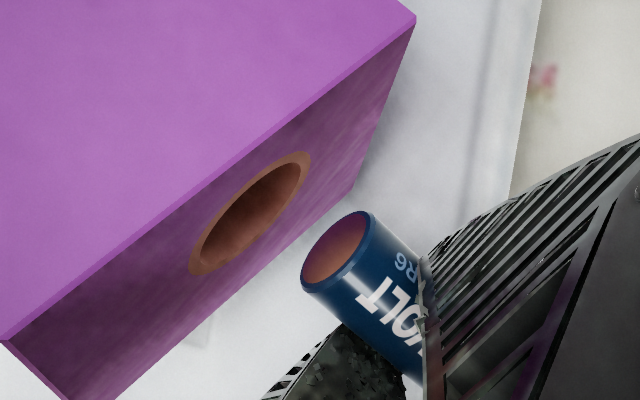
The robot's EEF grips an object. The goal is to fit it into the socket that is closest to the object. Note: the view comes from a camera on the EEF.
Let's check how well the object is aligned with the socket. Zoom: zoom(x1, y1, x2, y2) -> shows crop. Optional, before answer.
zoom(140, 10, 520, 390)
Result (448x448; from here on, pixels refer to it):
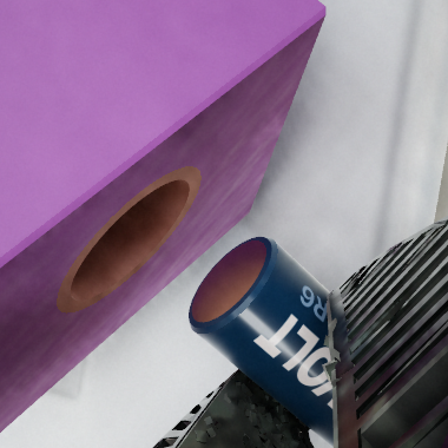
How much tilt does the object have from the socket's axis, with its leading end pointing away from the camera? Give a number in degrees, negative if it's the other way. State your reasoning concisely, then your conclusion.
If it were straight, the object would be seen about 80° from end-on
It's seen about 113° from end-on
Its tail end leans 113 - 80 = 33° away from the camera, so its leading end points toward the camera
Answer: -33
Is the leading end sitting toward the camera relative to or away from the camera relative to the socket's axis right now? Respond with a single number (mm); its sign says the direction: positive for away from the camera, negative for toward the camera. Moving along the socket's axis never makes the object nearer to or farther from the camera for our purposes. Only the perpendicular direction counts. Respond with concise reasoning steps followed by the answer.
Leading end at (227, 279), socket at (132, 241)
Gap along the axis ≈ 10.6 mm
Pushed straight in, it lands at (163, 219)
Its miss has a component of 7.2 px away from the camera
Scale that way ≈ 2.41 px/mm
Offset = 7.2 / 2.41 = 3.0 mm
Answer: 3.0
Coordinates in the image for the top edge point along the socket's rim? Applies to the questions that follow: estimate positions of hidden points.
(188, 183)
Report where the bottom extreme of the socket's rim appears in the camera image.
(75, 300)
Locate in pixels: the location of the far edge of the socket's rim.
(148, 254)
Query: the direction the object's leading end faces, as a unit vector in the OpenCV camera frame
[-0.70, -0.63, -0.34]
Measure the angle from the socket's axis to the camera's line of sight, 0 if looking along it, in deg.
74°
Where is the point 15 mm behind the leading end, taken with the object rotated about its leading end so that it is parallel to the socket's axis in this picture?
(324, 372)
